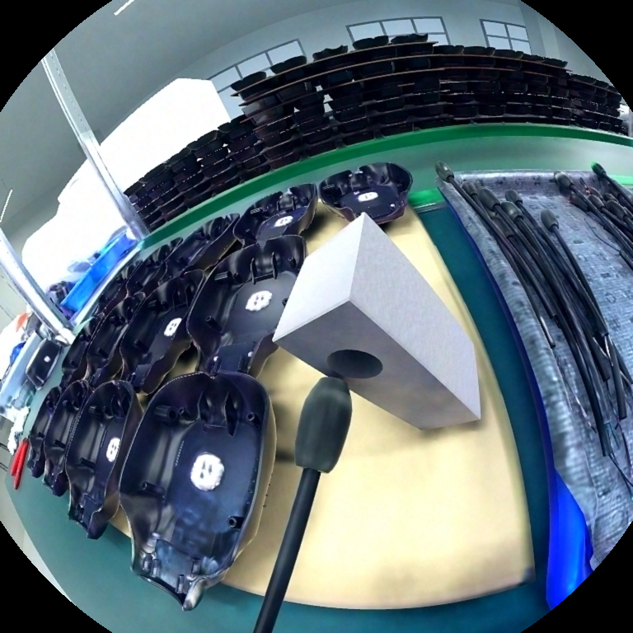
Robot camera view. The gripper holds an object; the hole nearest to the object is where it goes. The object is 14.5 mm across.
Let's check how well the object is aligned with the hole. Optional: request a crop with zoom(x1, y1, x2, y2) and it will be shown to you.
zoom(230, 310, 460, 540)
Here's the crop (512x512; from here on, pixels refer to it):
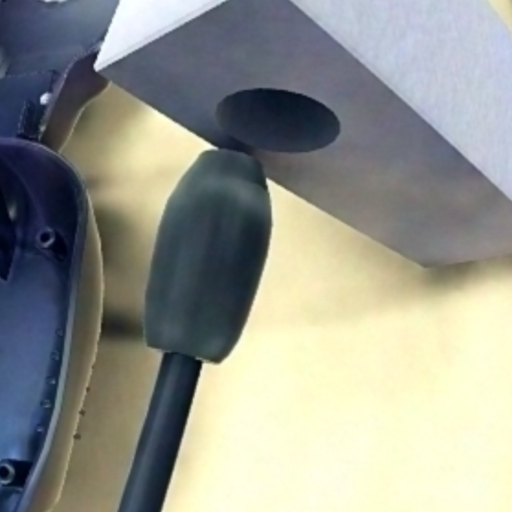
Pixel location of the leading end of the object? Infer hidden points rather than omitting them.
(231, 164)
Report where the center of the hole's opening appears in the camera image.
(277, 123)
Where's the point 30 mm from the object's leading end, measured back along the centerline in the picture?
(179, 380)
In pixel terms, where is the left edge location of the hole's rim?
(215, 112)
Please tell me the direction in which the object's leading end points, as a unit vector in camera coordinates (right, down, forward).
[0.23, -0.77, 0.60]
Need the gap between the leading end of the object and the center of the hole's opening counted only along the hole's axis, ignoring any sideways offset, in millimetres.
2 mm
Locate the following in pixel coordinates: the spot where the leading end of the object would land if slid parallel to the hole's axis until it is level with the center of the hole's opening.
(233, 153)
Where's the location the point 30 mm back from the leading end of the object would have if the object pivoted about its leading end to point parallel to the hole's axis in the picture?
(180, 380)
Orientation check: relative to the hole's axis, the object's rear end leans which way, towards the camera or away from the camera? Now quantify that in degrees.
Away, 1.4°
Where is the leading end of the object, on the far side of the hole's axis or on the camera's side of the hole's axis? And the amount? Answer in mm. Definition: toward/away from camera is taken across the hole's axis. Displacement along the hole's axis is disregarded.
Far side, 11 mm
